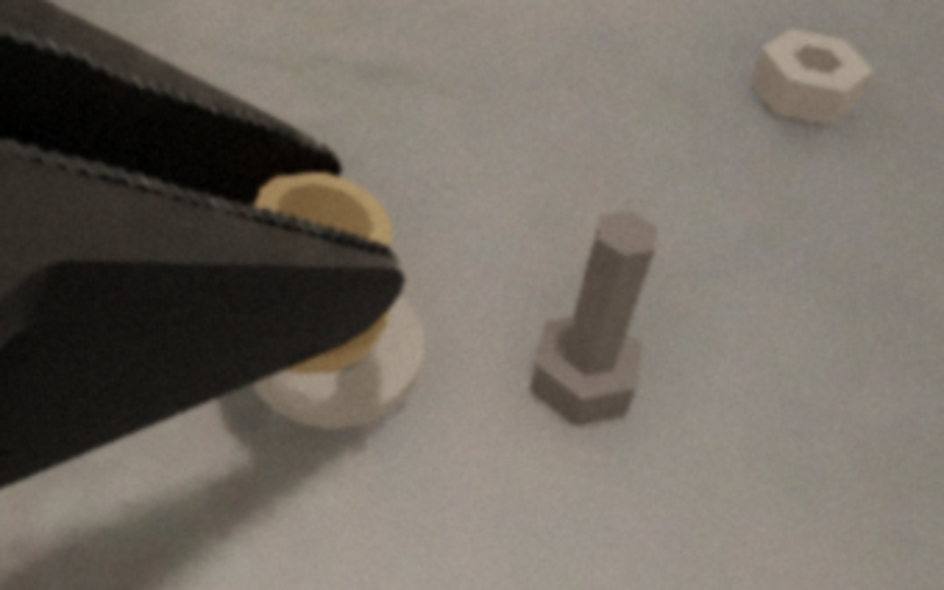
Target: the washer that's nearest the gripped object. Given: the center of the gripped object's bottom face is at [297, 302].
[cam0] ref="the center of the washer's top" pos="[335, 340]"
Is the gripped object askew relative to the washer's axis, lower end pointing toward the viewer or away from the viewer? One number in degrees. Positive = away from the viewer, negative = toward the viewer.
-2

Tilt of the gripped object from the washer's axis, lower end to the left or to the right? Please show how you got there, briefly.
Lower end at [297, 302]
10 mm back along its center line: [328, 206]
If it were straight, that would be at [291, 208]
The difference has a component of 37.7 px to the right
At about 14.5 px/mm, that's 37.7 / 14.5 = 2.6 mm
Its upper end leans asin(2.6 / 10) = 15° that way, so its lower end points to the left
Final answer: Left

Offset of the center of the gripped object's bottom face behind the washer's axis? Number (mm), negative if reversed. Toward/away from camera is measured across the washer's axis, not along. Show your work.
Lower end at [297, 302], washer at [335, 340]
Gap along the axis ≈ 11.0 mm
Pushed straight on, it lands at [303, 386]
Its miss has a component of 44.0 px toward the viewer
Scale that way ≈ 9.21 px/mm
Offset = 44.0 / 9.21 = 4.8 mm
Final answer: -4.8

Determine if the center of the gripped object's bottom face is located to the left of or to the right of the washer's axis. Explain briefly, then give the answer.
Lower end at [297, 302], washer at [335, 340]
Gap along the axis ≈ 11.0 mm
Pushed straight on, it lands at [303, 386]
Its miss has a component of 34.4 px to the left
Scale that way ≈ 11.51 px/mm
Offset = 34.4 / 11.51 = 3.0 mm
Final answer: Left
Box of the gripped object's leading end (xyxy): [205, 239, 384, 373]
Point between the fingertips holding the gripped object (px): [375, 241]
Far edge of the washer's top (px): [331, 273]
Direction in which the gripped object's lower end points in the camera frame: [-0.30, 0.70, 0.65]
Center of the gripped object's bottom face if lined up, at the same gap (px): [333, 255]
